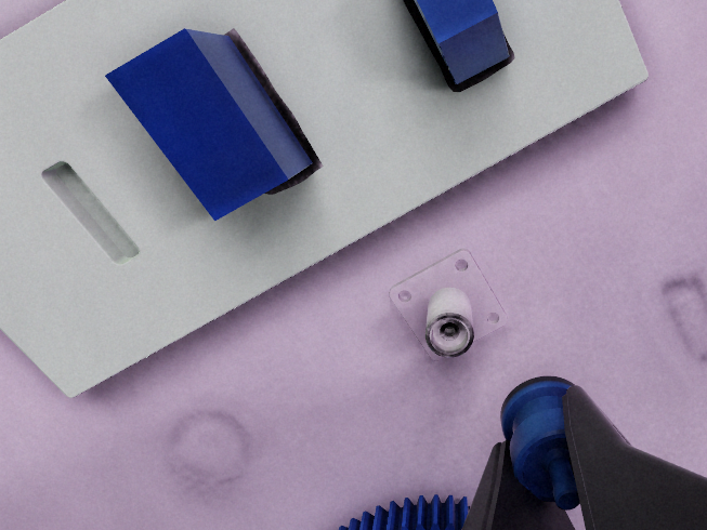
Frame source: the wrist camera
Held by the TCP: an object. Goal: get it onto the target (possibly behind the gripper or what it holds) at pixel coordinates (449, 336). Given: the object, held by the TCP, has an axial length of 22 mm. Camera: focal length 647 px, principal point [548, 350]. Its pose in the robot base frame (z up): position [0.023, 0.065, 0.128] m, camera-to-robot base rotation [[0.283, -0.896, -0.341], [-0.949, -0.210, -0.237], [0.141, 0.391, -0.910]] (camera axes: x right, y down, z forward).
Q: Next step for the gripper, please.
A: Swing the object's rear end 5 degrees towards the camera, pivoting on its leading end. Shift the object 13.6 mm left and 10.9 mm towards the camera. Then push it straight on.

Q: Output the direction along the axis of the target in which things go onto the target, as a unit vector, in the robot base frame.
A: [0.00, 0.00, -1.00]

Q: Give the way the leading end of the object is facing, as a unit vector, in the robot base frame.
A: [0.08, 0.05, -1.00]

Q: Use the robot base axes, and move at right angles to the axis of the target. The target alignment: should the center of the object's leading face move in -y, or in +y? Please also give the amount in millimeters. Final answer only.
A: 16.8 mm +y

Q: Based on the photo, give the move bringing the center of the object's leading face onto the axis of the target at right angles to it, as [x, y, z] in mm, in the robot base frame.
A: [4.8, 16.8, 0.0]
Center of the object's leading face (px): [543, 412]
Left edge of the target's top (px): [425, 339]
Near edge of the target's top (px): [445, 313]
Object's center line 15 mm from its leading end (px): [559, 469]
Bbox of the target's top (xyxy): [424, 313, 474, 358]
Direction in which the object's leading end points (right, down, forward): [-0.16, -0.47, 0.87]
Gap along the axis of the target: 12.4 mm
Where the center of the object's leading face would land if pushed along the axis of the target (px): [534, 379]
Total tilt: 5 degrees
